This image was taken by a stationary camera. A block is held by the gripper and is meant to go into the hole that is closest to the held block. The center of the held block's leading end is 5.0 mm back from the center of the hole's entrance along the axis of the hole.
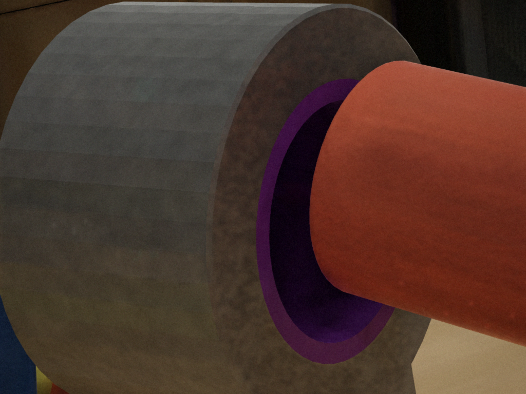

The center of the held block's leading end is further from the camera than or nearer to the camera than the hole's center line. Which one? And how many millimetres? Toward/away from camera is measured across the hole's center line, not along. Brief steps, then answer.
Leading end at x=377, y=177, hole at x=341, y=221
Gap along the axis ≈ 5.0 mm
Pushed straight in, it lands at x=350, y=175
Its miss has a component of 5.3 px further from the camera
Scale that way ≈ 3.51 px/mm
Offset = 5.3 / 3.51 = 1.5 mm
Final answer: further, 1.5 mm
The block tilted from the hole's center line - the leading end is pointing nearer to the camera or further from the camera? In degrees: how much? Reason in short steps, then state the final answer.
Leading end at x=377, y=177
20 mm back along its center line: x=487, y=206
If it were straight, that would be at x=489, y=185
The difference has a component of 2.0 px further from the camera
At about 3.29 px/mm, that's 2.0 / 3.29 = 0.6 mm
Its back end leans asin(0.6 / 20) = 2° that way, so its leading end points nearer to the camera
Final answer: nearer, 2°
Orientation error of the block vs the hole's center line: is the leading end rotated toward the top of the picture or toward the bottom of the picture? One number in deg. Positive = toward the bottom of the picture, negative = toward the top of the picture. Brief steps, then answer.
Leading end at x=377, y=177
20 mm back along its center line: x=487, y=206
If it were straight, that would be at x=489, y=185
The difference has a component of 21.1 px toward the bottom of the picture
At about 6.64 px/mm, that's 21.1 / 6.64 = 3.2 mm
Its back end leans asin(3.2 / 20) = 9° that way, so its leading end points toward the top of the picture
Final answer: -9
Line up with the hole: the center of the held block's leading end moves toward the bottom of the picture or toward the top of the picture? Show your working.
Leading end at x=377, y=177, hole at x=341, y=221
Gap along the axis ≈ 5.0 mm
Pushed straight in, it lands at x=350, y=175
Its miss has a component of 46.6 px toward the top of the picture
Scale that way ≈ 6.35 px/mm
Offset = 46.6 / 6.35 = 7.3 mm
Final answer: down
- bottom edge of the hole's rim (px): x=332, y=344
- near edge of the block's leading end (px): x=312, y=171
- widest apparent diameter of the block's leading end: 239 px
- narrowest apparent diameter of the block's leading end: 122 px
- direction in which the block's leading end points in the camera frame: [-0.80, -0.22, 0.55]
